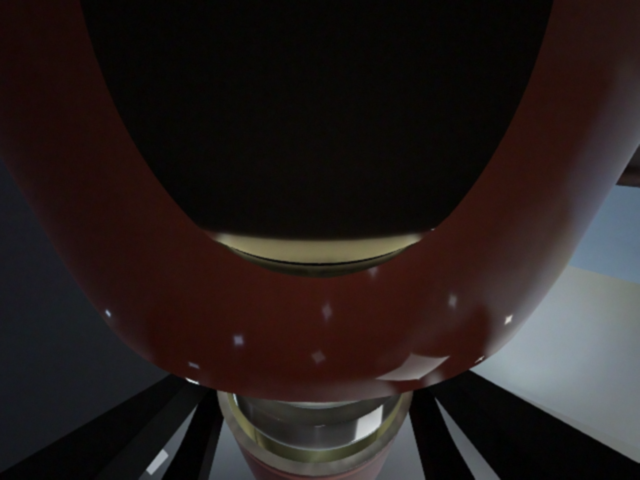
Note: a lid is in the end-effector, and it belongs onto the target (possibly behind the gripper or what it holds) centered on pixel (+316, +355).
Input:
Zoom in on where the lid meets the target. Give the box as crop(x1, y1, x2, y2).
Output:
crop(170, 160, 490, 480)
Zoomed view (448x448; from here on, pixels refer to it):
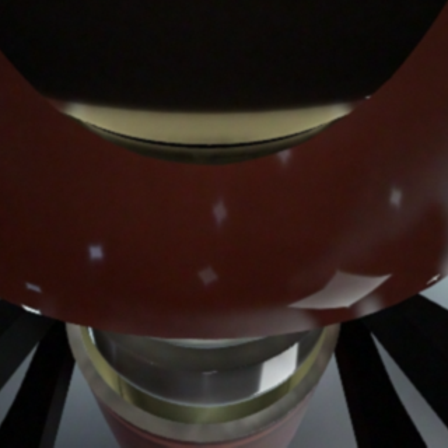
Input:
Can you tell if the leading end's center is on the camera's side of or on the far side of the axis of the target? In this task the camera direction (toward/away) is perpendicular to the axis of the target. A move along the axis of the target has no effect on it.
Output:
far side
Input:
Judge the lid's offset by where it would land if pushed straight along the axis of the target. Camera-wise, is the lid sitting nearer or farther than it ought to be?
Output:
farther
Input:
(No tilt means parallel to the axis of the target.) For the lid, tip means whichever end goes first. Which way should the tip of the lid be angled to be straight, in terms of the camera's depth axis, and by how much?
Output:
Away from the camera, 4°
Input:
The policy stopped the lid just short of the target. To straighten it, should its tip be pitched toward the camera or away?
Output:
Its tip should be pitched away from the camera.
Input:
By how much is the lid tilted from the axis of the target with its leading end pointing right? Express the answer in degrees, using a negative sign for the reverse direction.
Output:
-1
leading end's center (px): (204, 273)
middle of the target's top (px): (205, 273)
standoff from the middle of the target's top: 8.5 mm
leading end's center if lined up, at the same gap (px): (205, 297)
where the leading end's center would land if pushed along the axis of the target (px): (204, 249)
